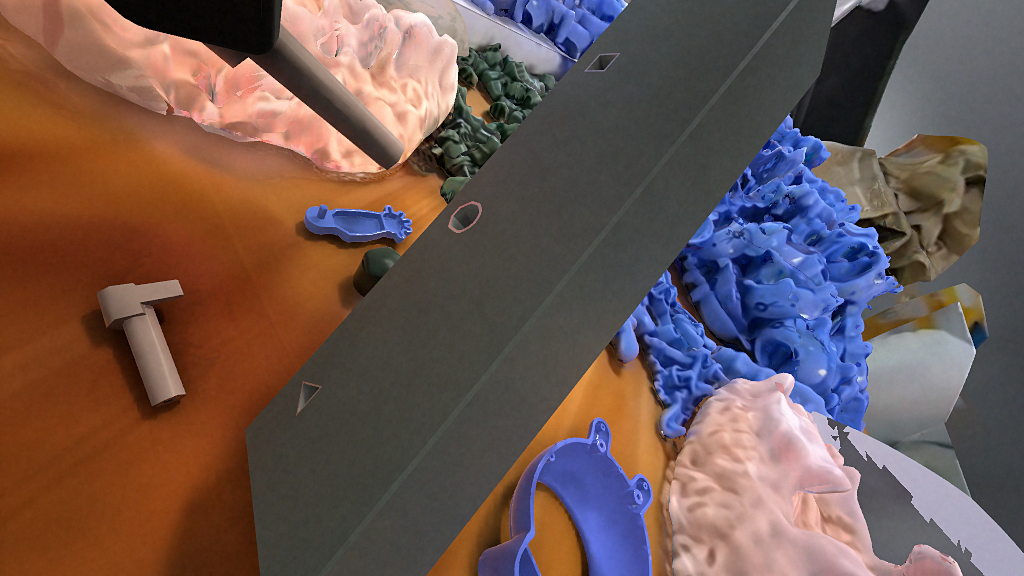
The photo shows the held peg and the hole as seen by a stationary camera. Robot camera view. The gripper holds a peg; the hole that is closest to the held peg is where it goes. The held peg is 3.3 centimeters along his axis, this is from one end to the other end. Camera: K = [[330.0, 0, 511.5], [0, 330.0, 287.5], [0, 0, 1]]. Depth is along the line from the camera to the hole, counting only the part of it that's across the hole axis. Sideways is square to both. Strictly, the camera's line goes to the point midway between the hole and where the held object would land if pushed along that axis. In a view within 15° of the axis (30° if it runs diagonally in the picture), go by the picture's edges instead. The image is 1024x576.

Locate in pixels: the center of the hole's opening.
(464, 216)
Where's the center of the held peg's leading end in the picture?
(392, 156)
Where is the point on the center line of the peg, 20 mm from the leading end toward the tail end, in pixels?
(285, 60)
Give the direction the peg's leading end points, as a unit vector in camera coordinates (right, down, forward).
[0.47, 0.37, 0.80]
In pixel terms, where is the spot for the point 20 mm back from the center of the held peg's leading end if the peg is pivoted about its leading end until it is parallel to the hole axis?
(292, 49)
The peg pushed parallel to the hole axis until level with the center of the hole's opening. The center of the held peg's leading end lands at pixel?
(456, 225)
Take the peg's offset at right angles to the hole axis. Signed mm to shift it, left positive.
-2.9 mm
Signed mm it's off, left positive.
2.9 mm
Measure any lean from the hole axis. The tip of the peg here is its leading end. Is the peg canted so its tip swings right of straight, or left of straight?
Right
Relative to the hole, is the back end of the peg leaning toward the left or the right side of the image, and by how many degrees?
Toward the left side, 4.9 degrees
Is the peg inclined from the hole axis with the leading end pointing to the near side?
no
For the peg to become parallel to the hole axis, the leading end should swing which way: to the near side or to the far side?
near side
